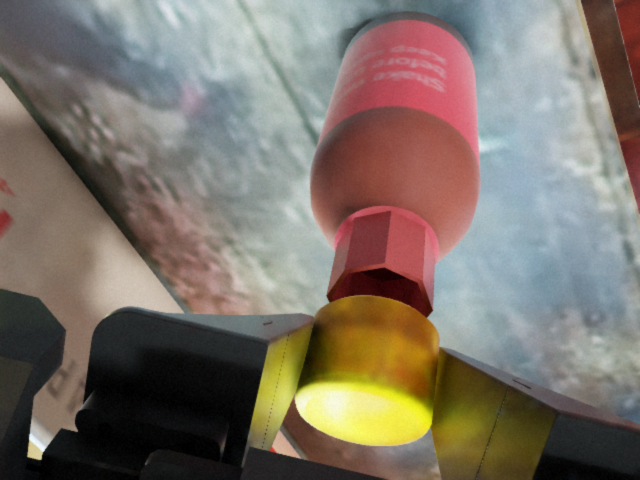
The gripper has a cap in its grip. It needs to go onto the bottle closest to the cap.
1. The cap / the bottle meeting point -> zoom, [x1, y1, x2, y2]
[280, 240, 520, 480]
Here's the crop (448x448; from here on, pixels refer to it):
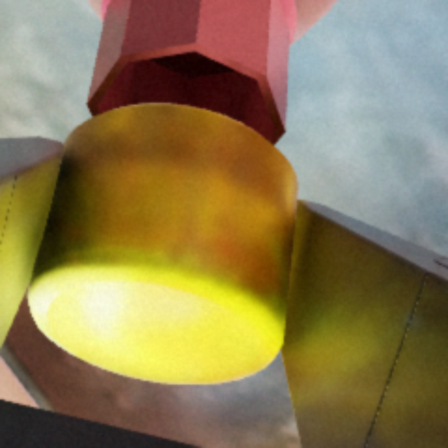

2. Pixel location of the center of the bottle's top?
(185, 118)

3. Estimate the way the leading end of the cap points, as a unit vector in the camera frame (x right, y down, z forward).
[0.19, -0.76, 0.62]

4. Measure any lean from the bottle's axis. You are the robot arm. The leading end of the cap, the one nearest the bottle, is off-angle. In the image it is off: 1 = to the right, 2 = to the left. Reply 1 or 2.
1

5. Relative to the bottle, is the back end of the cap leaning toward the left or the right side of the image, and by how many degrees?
Toward the left side, 2 degrees

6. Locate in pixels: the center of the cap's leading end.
(179, 164)

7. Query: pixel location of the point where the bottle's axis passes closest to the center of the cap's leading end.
(182, 144)

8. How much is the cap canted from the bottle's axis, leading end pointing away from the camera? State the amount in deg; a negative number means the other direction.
-12

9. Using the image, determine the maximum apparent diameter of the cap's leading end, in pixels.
231 px

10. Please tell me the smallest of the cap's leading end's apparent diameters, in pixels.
123 px

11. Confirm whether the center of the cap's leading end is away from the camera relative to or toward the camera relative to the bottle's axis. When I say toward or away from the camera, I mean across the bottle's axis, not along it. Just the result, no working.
Away

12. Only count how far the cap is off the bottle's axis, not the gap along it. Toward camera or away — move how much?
4.2 mm toward the camera.

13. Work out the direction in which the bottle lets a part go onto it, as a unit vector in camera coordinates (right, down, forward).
[0.15, -0.62, 0.77]

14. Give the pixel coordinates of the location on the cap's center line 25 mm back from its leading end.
(153, 324)
